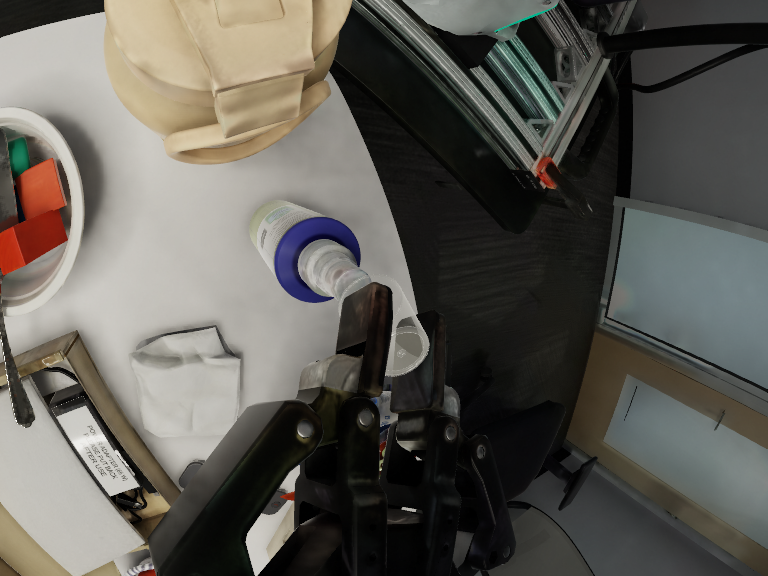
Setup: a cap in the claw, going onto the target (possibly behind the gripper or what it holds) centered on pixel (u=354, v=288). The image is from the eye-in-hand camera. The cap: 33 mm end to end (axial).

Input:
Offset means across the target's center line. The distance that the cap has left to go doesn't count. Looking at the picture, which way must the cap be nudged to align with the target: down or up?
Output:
Up

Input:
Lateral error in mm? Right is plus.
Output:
1.0 mm

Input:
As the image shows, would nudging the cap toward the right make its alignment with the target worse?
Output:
Yes

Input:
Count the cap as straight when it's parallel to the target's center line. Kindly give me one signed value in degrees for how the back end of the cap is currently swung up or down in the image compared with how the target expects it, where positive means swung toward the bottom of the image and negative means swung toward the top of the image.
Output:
+10°

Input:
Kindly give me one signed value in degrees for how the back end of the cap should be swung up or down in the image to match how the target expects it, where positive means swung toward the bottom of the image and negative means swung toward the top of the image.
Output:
-10°

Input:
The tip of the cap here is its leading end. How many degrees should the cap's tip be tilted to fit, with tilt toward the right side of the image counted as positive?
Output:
-6°

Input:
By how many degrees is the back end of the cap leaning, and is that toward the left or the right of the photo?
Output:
6°, toward the left.

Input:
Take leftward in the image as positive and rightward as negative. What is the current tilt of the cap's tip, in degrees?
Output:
-6°
